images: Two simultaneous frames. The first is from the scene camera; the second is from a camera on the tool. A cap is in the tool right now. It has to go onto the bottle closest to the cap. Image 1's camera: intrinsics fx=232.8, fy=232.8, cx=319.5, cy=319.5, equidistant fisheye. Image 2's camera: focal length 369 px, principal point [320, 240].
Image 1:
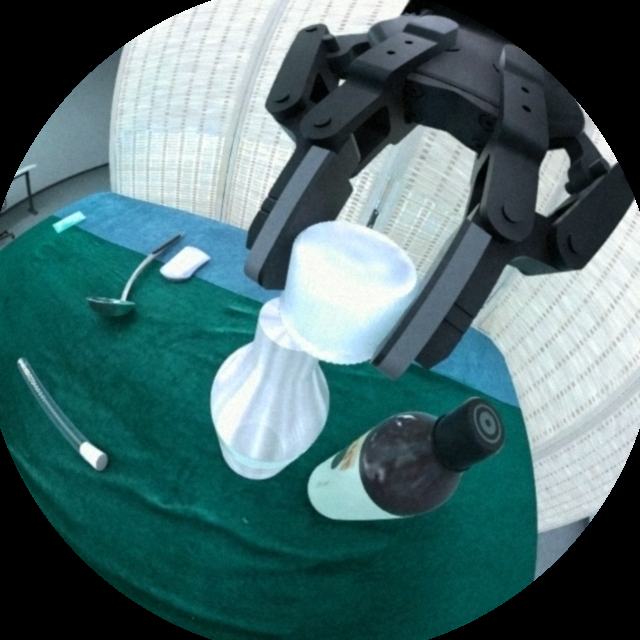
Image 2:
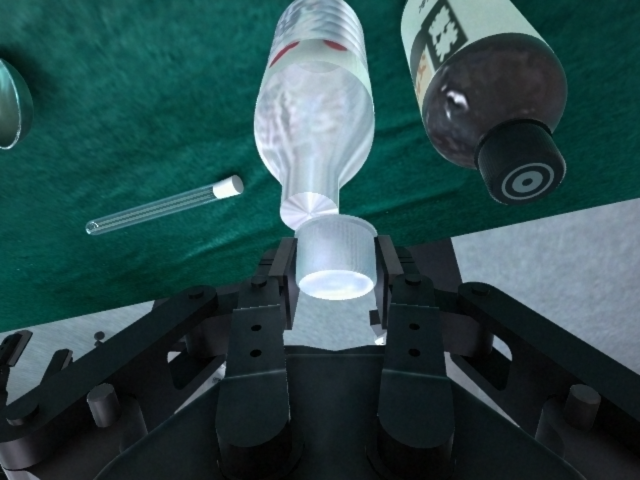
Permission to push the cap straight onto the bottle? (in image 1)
No. Swing the cap's back end 3 degrees right and 8 degrees away from the camera, pivoting on its leading end. Shift the cap 11.0 mm left and 3.9 mm away from the camera. Then push it straight on.
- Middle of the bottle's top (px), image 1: [296, 320]
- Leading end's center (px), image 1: [337, 312]
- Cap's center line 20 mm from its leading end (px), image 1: [359, 259]
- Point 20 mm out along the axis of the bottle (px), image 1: [312, 274]
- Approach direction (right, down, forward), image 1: [-0.30, 0.68, 0.67]
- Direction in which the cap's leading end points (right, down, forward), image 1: [-0.21, 0.60, 0.77]
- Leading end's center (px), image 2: [335, 237]
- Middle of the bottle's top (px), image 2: [309, 214]
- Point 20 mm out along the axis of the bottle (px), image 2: [307, 249]
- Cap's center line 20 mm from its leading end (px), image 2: [336, 281]
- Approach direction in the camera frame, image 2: [0.02, -0.77, 0.64]
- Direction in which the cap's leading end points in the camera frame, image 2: [0.02, -0.86, 0.51]
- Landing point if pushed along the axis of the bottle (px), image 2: [335, 214]
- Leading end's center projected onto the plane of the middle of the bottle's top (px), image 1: [323, 340]
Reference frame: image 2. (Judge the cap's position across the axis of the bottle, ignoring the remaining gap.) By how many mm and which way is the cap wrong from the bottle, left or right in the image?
11.6 mm right
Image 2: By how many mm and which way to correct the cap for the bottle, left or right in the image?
11.6 mm left
